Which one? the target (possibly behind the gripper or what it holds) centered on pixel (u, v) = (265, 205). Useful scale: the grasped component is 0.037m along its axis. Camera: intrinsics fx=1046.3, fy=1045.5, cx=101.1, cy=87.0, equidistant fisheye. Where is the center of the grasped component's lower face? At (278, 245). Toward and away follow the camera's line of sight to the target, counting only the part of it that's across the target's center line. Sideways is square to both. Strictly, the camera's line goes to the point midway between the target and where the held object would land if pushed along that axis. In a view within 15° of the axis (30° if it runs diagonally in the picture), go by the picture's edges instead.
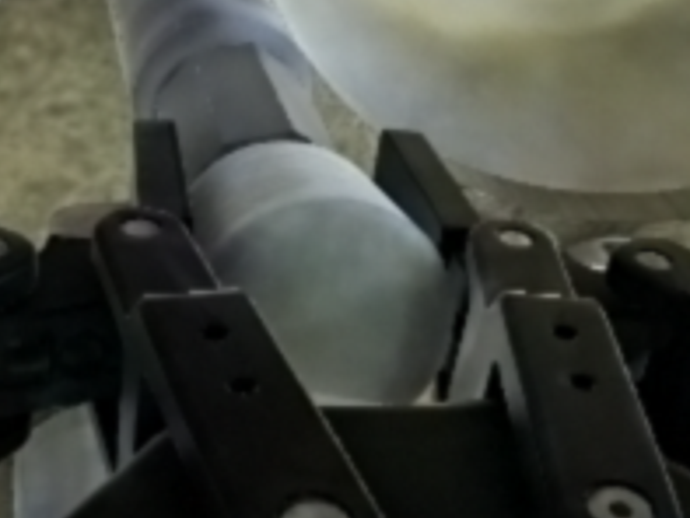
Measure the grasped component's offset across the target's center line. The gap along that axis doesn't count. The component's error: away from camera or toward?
Toward the camera.

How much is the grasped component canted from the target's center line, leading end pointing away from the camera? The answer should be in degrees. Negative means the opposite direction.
21

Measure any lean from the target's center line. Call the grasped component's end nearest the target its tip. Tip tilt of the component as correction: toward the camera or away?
As correction, the tip should be tilted 21° toward the camera.
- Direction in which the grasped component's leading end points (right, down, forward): [0.01, -0.14, 0.99]
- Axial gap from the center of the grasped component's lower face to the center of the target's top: 14 mm
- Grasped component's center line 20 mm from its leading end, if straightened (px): (309, 329)
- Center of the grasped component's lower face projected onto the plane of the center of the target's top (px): (260, 196)
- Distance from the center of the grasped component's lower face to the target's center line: 2 mm
